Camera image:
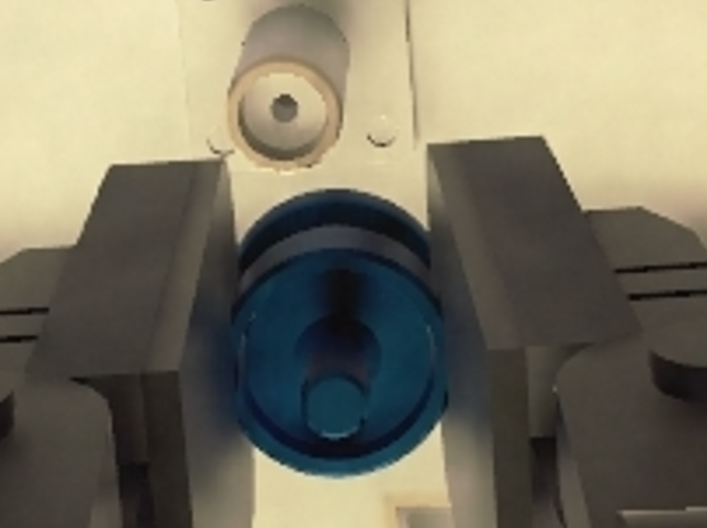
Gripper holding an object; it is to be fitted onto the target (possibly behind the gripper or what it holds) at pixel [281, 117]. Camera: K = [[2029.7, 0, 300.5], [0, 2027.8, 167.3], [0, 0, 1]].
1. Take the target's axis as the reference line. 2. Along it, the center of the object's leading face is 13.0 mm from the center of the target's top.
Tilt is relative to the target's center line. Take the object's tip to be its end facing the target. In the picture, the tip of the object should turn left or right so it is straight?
right
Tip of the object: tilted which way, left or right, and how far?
2° to the left
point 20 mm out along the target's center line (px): [252, 216]
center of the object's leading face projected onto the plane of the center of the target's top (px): [349, 222]
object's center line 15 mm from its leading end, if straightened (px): [322, 391]
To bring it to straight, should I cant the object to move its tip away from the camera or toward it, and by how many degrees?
Tip toward the camera, 7°
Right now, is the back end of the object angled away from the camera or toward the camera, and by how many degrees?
Toward the camera, 7 degrees
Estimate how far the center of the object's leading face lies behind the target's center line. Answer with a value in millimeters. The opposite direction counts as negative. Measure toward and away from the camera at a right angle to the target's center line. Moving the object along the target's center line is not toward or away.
6
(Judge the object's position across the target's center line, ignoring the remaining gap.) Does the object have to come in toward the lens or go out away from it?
in
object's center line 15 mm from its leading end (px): [338, 364]
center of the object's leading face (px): [338, 292]
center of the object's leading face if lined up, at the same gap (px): [263, 178]
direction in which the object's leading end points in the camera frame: [0.02, -0.21, 0.98]
